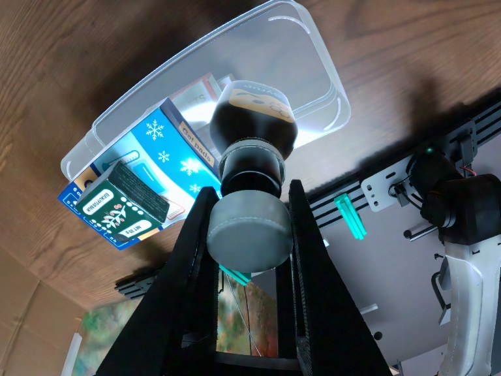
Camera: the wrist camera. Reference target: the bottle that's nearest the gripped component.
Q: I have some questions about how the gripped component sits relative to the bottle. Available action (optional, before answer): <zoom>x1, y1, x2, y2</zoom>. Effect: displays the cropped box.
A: <zoom>190, 130, 320, 260</zoom>
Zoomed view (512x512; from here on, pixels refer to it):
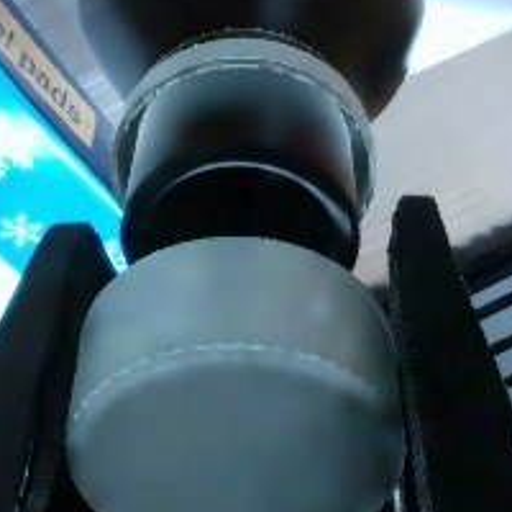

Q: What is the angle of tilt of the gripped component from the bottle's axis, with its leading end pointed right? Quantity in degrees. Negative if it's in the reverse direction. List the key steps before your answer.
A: Leading end at [237, 362]
10 mm back along its center line: [235, 439]
If it were straight, that would be at [233, 440]
The difference has a component of 1.4 px right
At about 11.15 px/mm, that's 1.4 / 11.15 = 0.1 mm
Its back end leans asin(0.1 / 10) = 1° that way, so its leading end points left
Answer: -1

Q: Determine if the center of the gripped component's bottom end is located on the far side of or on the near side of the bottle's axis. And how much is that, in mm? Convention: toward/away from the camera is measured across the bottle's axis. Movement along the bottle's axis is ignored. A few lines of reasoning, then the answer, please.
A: Leading end at [237, 362], bottle at [240, 246]
Gap along the axis ≈ 11.4 mm
Pushed straight on, it lands at [240, 285]
Its miss has a component of 38.7 px to the far side
Scale that way ≈ 7.47 px/mm
Offset = 38.7 / 7.47 = 5.2 mm
Answer: 5.2 mm to the far side

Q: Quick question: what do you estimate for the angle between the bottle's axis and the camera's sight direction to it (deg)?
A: 38

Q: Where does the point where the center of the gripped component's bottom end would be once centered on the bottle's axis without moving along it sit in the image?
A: [236, 322]
